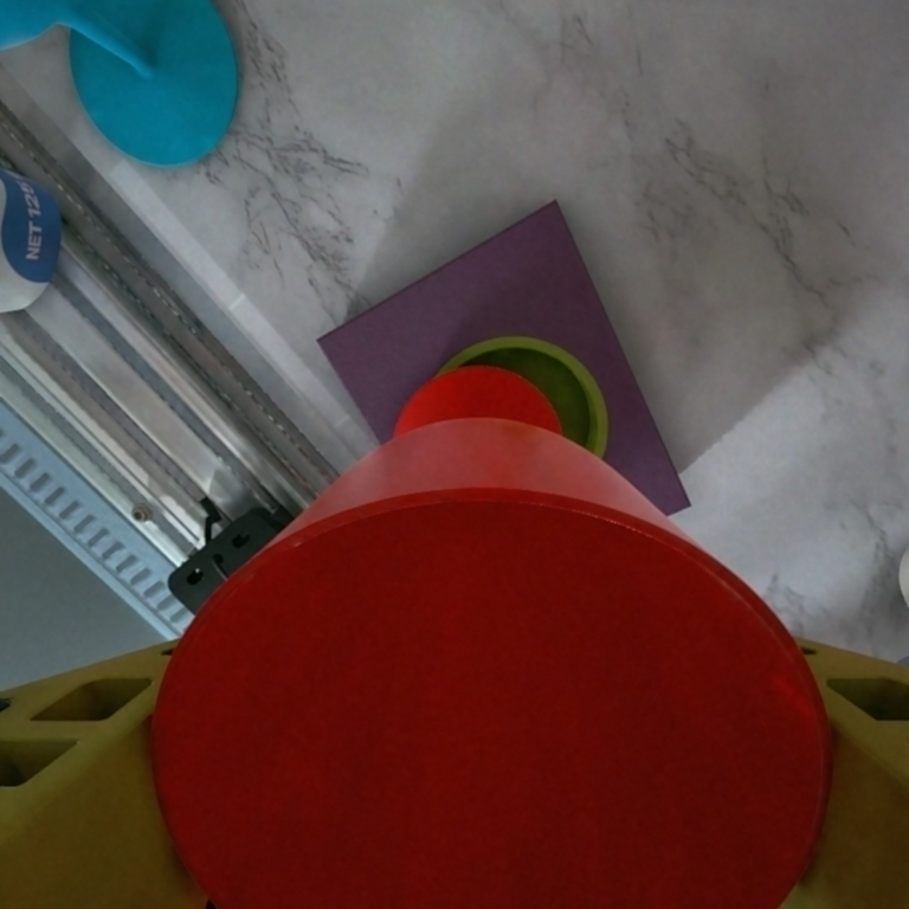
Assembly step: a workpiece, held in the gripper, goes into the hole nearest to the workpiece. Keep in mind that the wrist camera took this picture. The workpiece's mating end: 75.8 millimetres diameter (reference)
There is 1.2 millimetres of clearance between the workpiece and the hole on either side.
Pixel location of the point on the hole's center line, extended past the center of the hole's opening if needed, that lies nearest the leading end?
(512, 438)

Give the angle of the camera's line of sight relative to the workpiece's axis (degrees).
15

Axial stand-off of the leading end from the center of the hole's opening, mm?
Can't tell exactly from nearly end-on: probably 4 to 28 mm. A look from the side would help.

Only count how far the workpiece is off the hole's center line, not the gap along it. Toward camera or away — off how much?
4.4 mm away from the camera.

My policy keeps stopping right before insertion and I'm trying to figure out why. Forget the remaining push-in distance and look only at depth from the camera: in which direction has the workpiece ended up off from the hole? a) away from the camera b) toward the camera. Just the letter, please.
a

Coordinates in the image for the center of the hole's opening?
(511, 433)

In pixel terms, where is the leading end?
(477, 451)

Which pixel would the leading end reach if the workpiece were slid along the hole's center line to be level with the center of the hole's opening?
(477, 446)

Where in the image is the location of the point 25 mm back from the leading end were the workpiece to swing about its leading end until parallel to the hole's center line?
(477, 468)

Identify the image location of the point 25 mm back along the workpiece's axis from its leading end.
(477, 467)

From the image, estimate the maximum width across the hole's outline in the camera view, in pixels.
171

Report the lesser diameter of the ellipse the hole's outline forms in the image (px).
164

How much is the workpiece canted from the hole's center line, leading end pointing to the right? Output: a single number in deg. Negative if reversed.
-1

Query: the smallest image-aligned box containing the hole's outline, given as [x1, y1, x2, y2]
[426, 347, 597, 512]

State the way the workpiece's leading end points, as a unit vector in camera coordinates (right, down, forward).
[0.04, -0.27, 0.96]

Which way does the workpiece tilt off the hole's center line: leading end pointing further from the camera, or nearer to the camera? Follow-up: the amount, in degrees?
1° further
